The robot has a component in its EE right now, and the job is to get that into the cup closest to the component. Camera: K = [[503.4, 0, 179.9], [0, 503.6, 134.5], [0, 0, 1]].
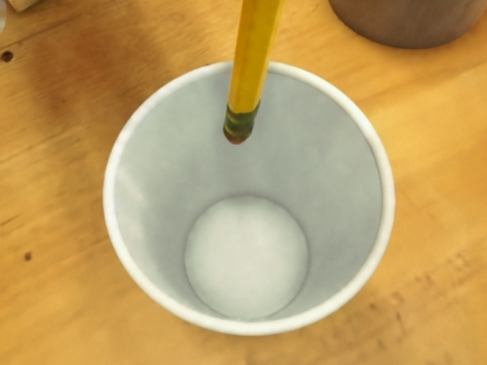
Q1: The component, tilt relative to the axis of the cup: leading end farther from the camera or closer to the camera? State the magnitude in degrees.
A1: 1° closer
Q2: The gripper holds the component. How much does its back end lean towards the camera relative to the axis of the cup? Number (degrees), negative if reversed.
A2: -1
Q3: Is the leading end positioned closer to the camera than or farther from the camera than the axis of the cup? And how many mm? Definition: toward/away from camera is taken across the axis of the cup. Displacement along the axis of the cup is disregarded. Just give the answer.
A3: 8.0 mm farther
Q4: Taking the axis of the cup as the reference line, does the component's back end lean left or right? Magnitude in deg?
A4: 7° right
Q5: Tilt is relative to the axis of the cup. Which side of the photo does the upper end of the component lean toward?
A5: The right.
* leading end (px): [237, 135]
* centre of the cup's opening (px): [243, 179]
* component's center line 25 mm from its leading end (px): [247, 88]
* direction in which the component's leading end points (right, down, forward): [0.00, 0.46, 0.89]
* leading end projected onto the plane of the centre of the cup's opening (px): [238, 155]
